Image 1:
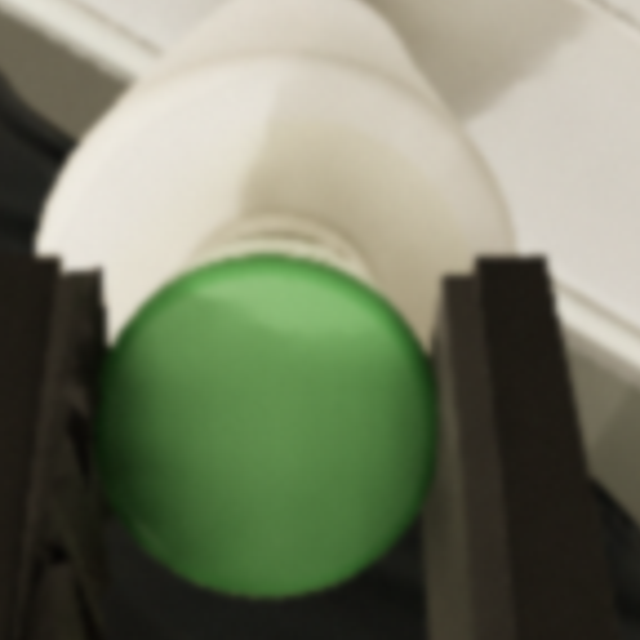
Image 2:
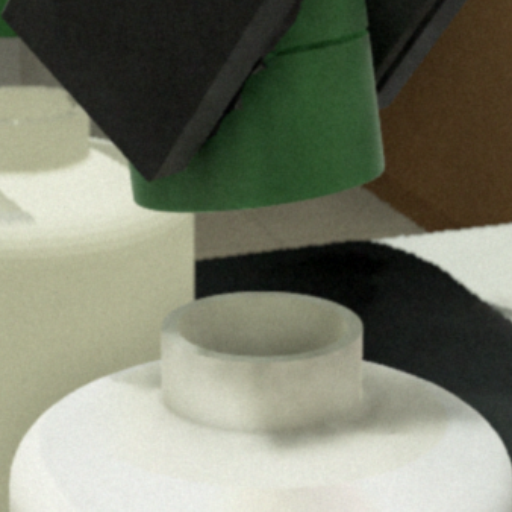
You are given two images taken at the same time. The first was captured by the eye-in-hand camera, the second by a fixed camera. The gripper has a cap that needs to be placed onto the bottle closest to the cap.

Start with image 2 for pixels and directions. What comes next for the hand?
Swing the cap's tail end 8° right and 7° toward the camera, pivoting on its leading end. Then slide it straight on.
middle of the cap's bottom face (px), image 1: [269, 386]
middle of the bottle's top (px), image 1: [276, 335]
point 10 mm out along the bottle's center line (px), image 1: [274, 361]
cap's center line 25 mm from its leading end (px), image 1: [266, 432]
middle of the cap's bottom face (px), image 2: [259, 185]
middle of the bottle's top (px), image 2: [261, 324]
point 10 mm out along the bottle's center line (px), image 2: [261, 250]
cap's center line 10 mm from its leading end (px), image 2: [249, 107]
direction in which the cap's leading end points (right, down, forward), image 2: [0.13, 0.98, 0.15]
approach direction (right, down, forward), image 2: [0.00, 0.96, 0.27]
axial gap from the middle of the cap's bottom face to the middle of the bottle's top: 18.8 mm
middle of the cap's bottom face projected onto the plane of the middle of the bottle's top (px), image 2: [258, 324]
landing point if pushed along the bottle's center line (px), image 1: [272, 334]

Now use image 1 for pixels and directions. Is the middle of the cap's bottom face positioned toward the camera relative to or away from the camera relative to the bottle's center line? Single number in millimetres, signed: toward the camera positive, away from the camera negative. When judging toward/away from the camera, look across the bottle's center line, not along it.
+0.2
